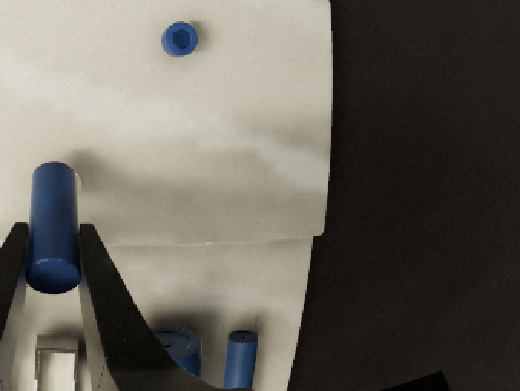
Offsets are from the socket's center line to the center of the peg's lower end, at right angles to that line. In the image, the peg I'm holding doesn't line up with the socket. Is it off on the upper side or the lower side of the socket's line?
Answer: upper
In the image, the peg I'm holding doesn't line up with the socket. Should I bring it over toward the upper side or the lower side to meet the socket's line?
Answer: lower
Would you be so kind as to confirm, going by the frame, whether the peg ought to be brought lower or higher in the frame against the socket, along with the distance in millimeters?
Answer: Lower, 5.2 mm
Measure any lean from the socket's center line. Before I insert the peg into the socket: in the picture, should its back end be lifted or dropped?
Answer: Lifted
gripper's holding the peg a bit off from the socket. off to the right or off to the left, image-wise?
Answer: to the left
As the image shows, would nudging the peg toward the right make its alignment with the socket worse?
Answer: No
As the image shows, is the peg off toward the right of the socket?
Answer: No
